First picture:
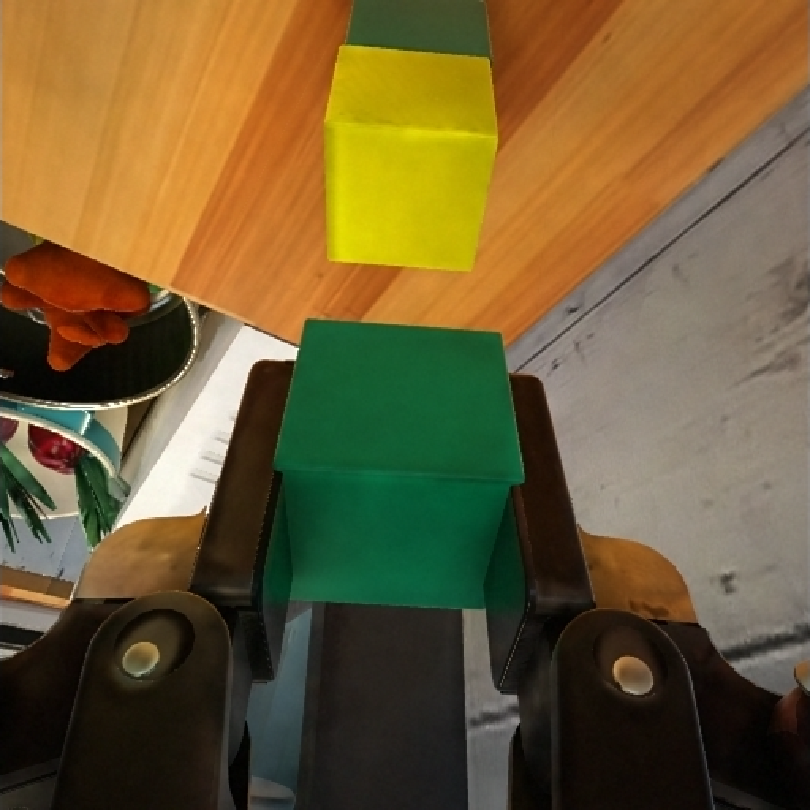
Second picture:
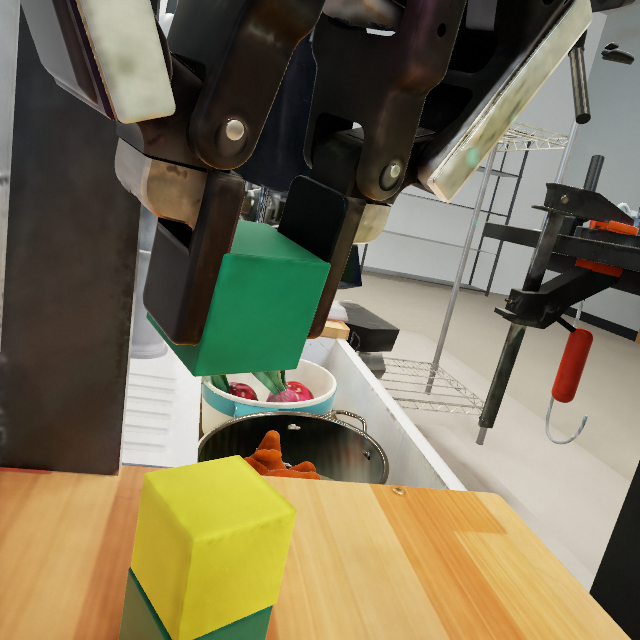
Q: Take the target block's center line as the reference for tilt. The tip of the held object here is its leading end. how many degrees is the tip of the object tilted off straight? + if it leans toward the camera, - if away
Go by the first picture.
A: -9°
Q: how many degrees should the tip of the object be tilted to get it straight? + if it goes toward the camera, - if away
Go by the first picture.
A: +9°
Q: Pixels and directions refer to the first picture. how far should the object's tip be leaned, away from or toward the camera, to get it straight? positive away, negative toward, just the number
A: -9°
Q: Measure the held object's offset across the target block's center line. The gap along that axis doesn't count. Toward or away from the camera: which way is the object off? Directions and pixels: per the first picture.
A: Away from the camera
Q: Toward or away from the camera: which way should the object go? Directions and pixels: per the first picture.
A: Toward the camera
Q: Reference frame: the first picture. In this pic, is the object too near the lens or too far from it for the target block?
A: Too far
